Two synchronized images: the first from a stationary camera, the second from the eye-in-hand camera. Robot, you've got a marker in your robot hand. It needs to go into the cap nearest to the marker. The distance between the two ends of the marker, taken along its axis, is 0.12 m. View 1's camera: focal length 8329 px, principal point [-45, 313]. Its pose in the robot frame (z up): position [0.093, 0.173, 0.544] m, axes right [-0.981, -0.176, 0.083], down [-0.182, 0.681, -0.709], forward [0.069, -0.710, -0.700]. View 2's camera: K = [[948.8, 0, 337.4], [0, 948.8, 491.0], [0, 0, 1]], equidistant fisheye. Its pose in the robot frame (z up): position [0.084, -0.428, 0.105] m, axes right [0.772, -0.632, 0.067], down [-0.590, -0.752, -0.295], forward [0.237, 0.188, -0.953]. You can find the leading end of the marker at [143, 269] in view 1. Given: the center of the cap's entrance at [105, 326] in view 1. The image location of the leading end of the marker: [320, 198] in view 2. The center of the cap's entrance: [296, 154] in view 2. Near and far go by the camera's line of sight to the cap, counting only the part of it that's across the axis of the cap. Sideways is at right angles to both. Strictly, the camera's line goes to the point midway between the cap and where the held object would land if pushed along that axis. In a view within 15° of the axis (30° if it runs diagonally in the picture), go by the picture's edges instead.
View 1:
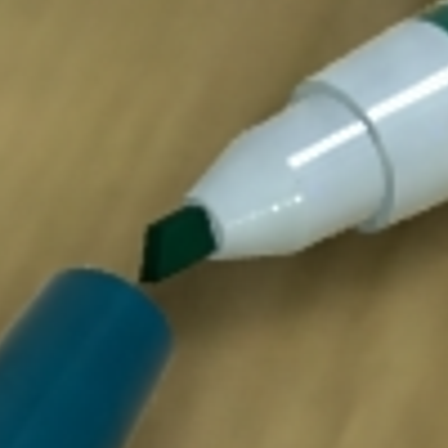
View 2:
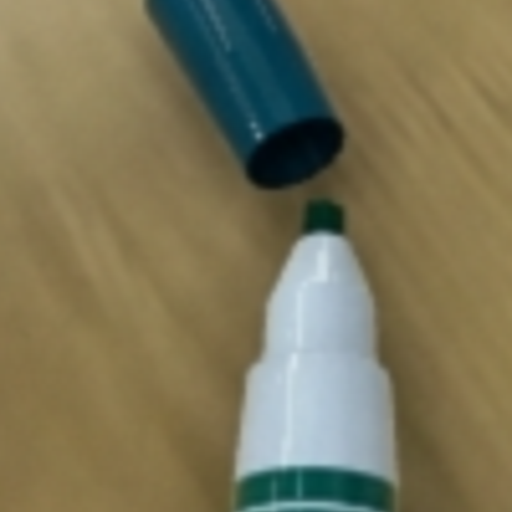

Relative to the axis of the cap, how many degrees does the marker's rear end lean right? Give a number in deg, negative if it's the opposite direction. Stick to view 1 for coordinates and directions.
25
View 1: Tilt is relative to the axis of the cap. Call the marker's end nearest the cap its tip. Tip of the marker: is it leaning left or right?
Left.
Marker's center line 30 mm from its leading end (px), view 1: [385, 142]
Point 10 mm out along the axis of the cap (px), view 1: [149, 259]
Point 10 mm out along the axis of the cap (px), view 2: [329, 214]
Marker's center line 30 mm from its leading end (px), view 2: [312, 429]
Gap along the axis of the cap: 7.9 mm
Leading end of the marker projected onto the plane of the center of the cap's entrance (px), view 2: [294, 151]
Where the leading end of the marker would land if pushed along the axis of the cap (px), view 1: [108, 322]
